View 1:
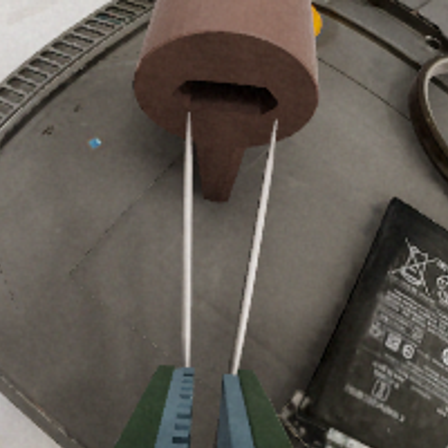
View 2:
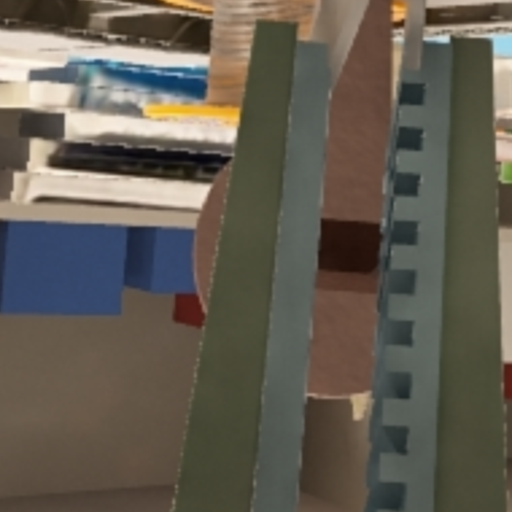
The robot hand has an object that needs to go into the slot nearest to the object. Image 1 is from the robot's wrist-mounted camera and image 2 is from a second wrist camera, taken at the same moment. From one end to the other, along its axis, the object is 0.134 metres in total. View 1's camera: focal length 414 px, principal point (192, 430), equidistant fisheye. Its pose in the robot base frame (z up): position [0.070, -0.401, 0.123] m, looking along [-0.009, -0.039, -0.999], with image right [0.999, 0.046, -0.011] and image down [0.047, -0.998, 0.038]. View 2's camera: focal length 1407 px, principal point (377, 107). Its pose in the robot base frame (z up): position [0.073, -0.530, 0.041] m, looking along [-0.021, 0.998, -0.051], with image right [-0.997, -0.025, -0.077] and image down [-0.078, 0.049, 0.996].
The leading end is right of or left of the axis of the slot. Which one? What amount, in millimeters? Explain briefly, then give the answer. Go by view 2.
Leading end at (325, 236), slot at (336, 255)
Gap along the axis ≈ 3.1 mm
Pushed straight in, it lands at (324, 235)
Its miss has a component of 12.3 px left
Scale that way ≈ 7.19 px/mm
Offset = 12.3 / 7.19 = 1.7 mm
Answer: left, 1.7 mm
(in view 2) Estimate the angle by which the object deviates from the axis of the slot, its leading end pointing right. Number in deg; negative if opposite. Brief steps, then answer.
Leading end at (325, 236)
50 mm back along its center line: (352, 127)
If it were straight, that would be at (346, 259)
The difference has a component of 6.9 px right
At about 9.76 px/mm, that's 6.9 / 9.76 = 0.7 mm
Its back end leans asin(0.7 / 50) = 1° that way, so its leading end points left
Answer: -1
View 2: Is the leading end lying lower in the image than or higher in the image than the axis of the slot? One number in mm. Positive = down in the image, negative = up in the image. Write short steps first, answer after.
Leading end at (325, 236), slot at (336, 255)
Gap along the axis ≈ 3.1 mm
Pushed straight in, it lands at (324, 235)
Its miss has a component of 20.0 px up in the image
Scale that way ≈ 7.22 px/mm
Offset = 20.0 / 7.22 = 2.8 mm
Answer: -2.8
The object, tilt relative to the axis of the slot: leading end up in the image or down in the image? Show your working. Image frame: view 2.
Leading end at (325, 236)
50 mm back along its center line: (352, 127)
If it were straight, that would be at (346, 259)
The difference has a component of 131.1 px up in the image
At about 9.8 px/mm, that's 131.1 / 9.8 = 13.4 mm
Its back end leans asin(13.4 / 50) = 16° that way, so its leading end points down in the image
Answer: down
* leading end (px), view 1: (232, 115)
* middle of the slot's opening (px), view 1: (225, 97)
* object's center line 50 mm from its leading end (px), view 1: (212, 335)
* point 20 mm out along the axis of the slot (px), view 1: (218, 167)
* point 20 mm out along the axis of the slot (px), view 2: (344, 264)
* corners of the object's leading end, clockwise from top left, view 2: (255, 228), (394, 238), (393, 244), (255, 234)
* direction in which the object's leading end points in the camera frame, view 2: [-0.09, 0.31, 0.95]
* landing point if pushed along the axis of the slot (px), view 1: (233, 106)
